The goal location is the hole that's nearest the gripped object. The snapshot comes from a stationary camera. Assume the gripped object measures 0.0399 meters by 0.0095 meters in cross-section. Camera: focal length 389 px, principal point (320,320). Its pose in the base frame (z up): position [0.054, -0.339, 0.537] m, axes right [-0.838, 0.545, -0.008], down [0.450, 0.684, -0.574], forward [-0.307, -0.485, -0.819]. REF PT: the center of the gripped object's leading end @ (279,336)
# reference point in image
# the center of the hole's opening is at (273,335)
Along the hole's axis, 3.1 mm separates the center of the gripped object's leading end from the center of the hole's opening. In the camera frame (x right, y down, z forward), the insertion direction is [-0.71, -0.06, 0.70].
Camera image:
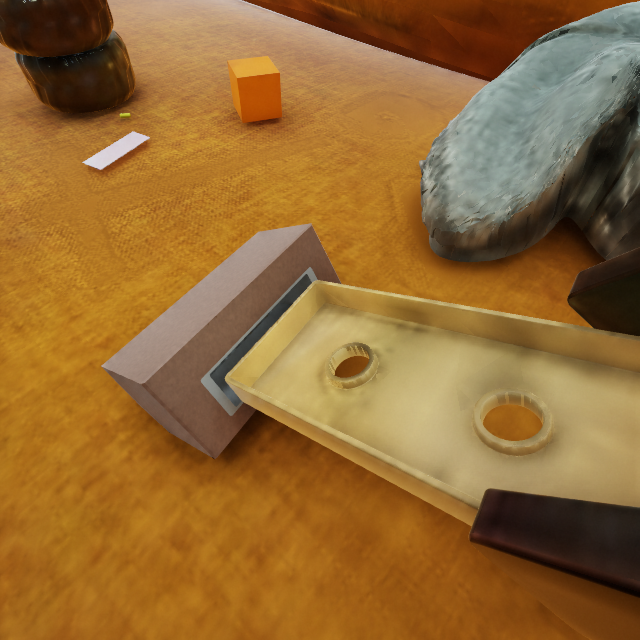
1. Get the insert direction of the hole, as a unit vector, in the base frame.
[0.36, -0.77, -0.53]
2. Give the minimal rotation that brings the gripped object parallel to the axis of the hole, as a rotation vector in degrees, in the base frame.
[7, 1, 3]
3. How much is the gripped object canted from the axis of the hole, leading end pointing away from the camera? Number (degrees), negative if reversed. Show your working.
If it were straight, the gripped object would be seen about 40° from end-on
It's seen about 44° from end-on
Its tail end leans 44 - 40 = 4° farther from the camera, so its leading end points closer to the camera
Answer: -4
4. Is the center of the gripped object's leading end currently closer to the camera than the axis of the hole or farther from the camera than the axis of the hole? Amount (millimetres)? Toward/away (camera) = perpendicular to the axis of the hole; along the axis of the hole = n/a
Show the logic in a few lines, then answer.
Leading end at (279,336), hole at (273,335)
Gap along the axis ≈ 3.1 mm
Pushed straight in, it lands at (272,335)
Its miss has a component of 1.3 px closer to the camera
Scale that way ≈ 2.71 px/mm
Offset = 1.3 / 2.71 = 0.5 mm
Answer: 0.5 mm closer
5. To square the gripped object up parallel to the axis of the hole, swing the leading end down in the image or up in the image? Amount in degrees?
7° down
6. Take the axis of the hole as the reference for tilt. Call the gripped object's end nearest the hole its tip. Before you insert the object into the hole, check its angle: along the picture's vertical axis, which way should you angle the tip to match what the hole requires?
Down
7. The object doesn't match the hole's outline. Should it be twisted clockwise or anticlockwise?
clockwise
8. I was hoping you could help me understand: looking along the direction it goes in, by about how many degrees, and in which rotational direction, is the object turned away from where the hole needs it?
2° counterclockwise
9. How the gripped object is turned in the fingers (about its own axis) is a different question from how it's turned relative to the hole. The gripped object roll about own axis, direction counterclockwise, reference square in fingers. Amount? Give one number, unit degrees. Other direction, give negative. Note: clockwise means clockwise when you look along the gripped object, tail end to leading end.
-1
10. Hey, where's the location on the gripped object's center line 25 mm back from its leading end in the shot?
(347,359)
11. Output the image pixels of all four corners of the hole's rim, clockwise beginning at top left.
(306,273), (324,305), (236,407), (208,375)
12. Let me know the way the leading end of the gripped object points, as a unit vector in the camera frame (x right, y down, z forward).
[-0.73, -0.19, 0.66]
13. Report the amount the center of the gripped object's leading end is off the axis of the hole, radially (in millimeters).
0.5
